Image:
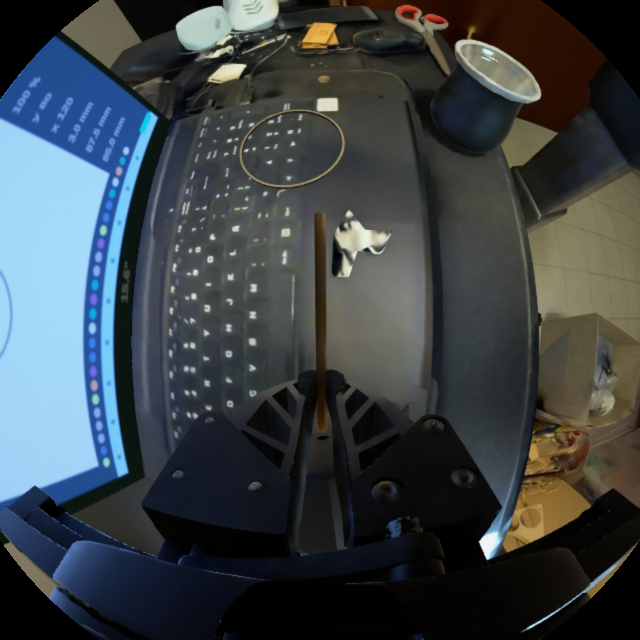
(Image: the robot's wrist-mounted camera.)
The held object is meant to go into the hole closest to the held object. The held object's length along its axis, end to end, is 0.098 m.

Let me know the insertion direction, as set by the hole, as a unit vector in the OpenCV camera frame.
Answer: [0.11, 0.99, -0.04]
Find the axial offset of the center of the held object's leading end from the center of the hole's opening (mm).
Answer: 3.5
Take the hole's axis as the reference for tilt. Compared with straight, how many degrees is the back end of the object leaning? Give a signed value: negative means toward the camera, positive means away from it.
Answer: -11°
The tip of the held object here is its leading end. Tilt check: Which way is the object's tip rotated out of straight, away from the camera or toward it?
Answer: The tip is rotated 11° away from the camera.
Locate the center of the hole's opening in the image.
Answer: (323,437)
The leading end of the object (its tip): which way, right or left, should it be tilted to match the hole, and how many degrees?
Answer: Right, 5°
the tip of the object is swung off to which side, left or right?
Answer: left
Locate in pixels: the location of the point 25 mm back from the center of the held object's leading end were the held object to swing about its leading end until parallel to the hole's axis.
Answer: (315,379)
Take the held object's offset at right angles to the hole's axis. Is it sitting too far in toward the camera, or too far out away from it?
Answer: Too far out away from it
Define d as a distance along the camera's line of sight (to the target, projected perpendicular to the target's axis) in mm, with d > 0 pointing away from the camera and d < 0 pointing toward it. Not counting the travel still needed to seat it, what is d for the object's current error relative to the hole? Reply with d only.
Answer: 2.0
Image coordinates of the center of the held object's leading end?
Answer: (321,429)
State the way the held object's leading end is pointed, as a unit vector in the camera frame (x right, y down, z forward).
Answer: [0.01, 0.99, 0.14]
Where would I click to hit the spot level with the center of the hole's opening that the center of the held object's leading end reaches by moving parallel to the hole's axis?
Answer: (322,436)
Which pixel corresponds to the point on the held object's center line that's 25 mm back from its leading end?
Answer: (321,381)
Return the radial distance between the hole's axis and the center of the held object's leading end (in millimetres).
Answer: 2.0
